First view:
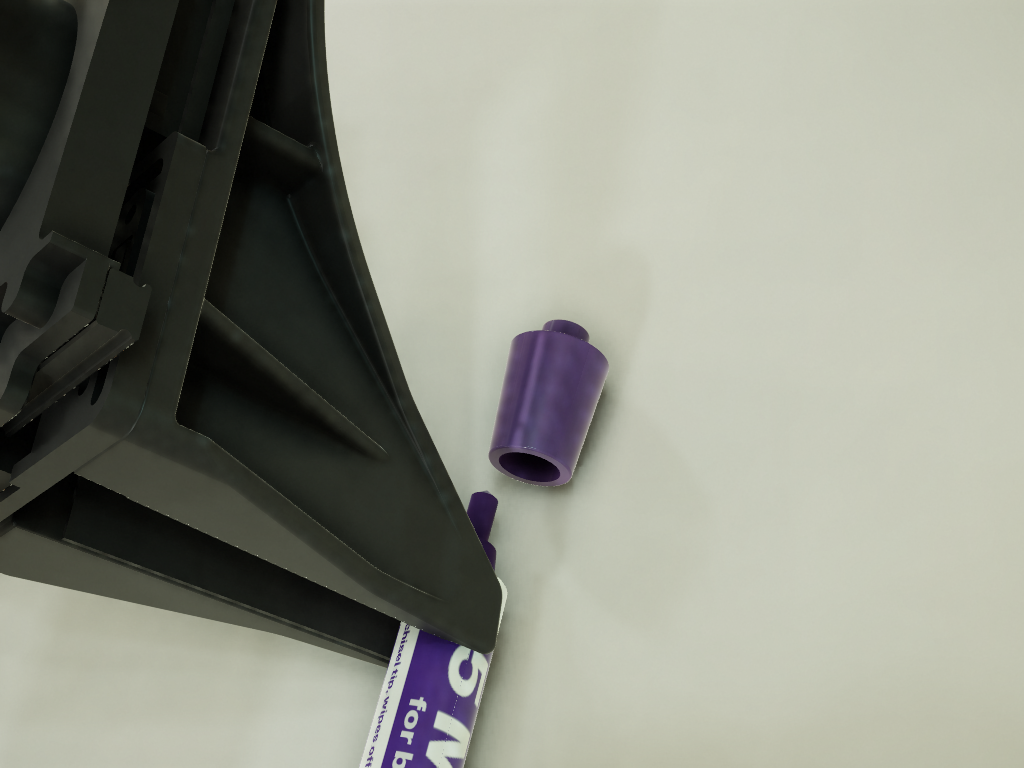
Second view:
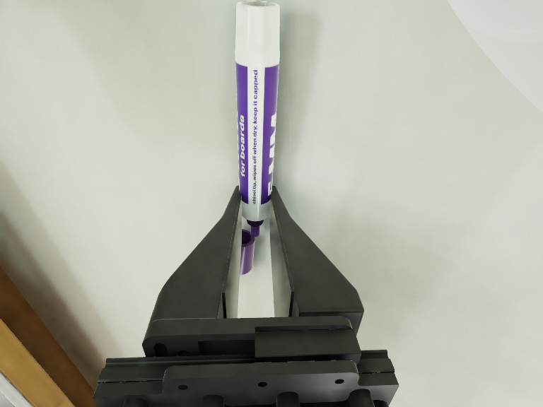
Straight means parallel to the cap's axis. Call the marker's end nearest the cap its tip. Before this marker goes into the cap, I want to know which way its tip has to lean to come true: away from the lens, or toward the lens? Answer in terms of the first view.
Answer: Toward the lens
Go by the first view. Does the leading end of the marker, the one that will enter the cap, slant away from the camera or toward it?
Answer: away
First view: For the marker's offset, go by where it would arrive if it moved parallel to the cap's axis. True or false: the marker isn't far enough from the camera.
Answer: False
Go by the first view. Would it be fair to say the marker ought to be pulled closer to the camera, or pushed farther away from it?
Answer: pulled
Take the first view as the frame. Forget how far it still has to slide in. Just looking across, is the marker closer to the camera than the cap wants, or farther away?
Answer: farther away
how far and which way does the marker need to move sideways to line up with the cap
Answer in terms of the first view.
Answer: 6.1 mm right
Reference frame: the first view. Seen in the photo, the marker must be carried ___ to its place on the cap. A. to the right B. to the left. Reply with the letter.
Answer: A
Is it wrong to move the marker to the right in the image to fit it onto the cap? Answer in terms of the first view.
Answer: No
